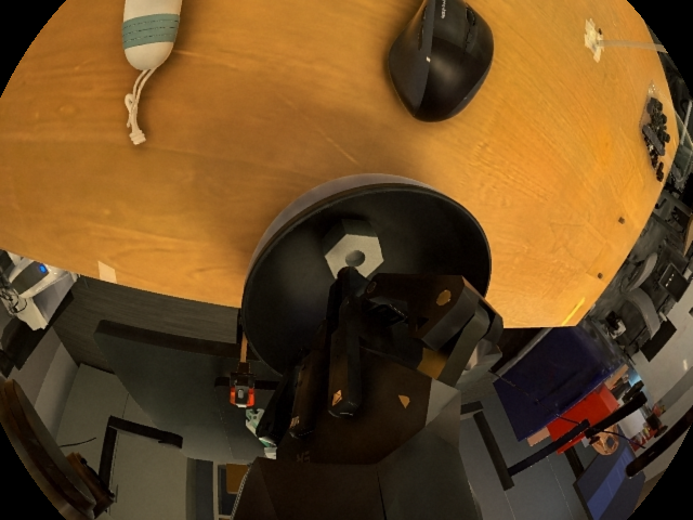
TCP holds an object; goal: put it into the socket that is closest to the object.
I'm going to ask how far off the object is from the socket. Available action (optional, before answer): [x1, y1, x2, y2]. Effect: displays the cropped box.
[290, 210, 400, 320]
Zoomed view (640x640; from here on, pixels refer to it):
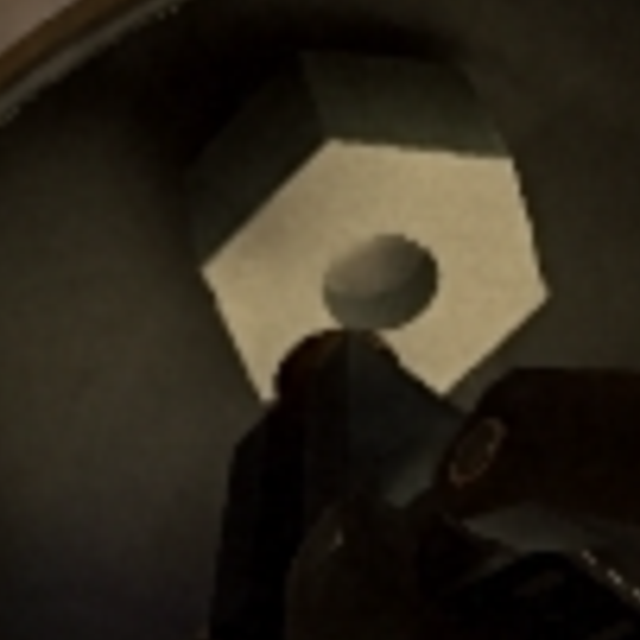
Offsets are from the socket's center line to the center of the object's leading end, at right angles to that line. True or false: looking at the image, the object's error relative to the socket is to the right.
False
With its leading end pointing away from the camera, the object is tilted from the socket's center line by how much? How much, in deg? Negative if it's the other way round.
0
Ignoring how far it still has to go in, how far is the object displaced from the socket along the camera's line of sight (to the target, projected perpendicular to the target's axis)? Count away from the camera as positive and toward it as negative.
-7 mm
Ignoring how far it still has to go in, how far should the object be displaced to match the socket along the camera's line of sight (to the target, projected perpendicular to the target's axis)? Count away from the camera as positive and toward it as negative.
+7 mm
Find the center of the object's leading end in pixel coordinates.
(336, 376)
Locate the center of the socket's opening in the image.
(381, 285)
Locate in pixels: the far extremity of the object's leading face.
(351, 420)
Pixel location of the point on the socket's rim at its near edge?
(367, 238)
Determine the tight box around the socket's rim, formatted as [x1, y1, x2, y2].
[321, 235, 439, 332]
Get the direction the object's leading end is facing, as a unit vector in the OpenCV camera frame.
[-0.18, -0.59, 0.79]
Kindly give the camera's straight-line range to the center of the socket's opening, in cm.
20.4 cm
